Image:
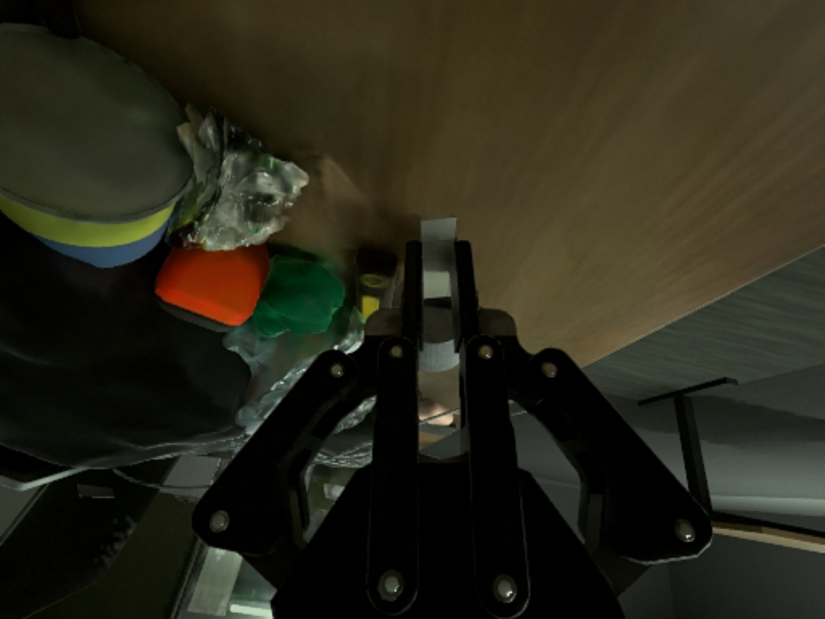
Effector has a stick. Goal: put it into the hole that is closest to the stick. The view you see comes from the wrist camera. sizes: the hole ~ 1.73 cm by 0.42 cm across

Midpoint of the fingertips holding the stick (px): [436, 254]

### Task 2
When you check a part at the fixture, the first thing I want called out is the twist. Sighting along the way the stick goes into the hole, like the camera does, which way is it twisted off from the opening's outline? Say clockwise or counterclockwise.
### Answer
counterclockwise

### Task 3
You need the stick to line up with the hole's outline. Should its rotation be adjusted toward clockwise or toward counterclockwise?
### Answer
It should be adjusted toward clockwise.
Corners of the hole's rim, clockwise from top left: [417, 297], [453, 301], [452, 309], [416, 305]
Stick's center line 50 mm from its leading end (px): [438, 228]

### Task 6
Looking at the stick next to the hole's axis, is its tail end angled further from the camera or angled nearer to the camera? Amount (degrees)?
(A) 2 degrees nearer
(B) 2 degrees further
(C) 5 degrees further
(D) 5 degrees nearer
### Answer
A

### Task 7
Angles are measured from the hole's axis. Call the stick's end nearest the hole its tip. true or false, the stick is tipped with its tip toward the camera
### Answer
false
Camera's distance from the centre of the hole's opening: 17.4 cm
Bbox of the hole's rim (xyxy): [416, 297, 453, 309]
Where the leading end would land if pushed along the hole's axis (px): [434, 300]
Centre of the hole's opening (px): [434, 303]
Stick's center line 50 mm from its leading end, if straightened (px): [436, 225]
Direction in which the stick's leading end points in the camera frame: [0.03, 0.44, 0.90]
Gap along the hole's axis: 3.7 mm

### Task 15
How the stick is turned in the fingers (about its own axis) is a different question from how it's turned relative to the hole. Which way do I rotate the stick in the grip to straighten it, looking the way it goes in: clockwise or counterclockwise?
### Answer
clockwise
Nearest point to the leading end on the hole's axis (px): [434, 299]

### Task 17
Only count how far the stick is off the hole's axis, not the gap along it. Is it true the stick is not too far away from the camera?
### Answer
No

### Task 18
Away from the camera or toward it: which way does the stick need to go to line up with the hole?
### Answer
toward
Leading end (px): [434, 296]
